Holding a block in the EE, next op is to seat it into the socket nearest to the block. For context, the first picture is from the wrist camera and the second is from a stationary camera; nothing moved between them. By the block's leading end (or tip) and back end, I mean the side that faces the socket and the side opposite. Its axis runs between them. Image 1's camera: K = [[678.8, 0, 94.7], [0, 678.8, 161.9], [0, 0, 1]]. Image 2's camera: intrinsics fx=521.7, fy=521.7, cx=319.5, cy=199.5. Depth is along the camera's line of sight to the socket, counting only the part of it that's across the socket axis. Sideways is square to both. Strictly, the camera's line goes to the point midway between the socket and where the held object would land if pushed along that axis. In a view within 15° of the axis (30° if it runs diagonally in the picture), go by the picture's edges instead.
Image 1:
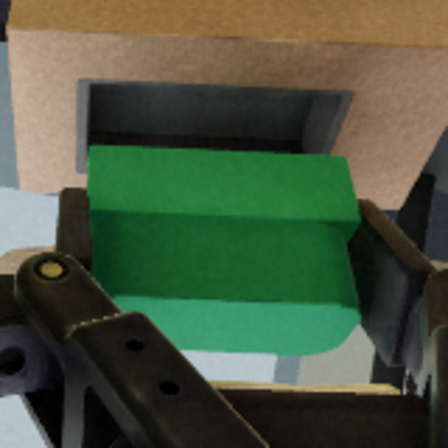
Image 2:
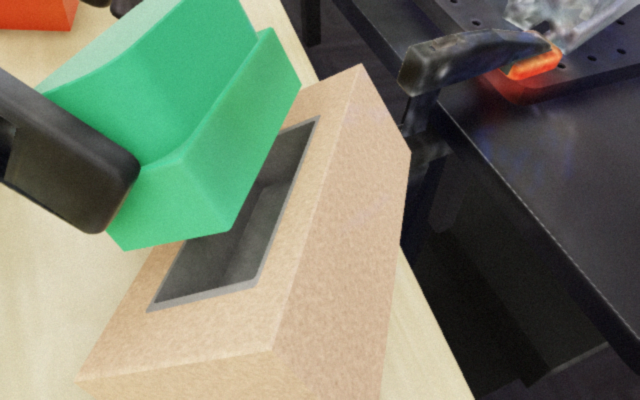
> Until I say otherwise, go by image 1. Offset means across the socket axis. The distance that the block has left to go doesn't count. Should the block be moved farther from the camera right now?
No

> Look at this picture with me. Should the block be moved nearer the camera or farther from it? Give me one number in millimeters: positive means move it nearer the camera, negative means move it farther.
+4.2 mm

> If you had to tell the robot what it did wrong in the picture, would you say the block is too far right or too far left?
I'd say it's too far left.

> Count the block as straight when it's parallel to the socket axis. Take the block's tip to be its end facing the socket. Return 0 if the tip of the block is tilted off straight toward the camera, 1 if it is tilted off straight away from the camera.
0

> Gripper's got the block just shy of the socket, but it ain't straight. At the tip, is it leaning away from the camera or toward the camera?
Toward

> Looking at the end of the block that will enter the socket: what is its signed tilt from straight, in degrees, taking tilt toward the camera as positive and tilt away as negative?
6°
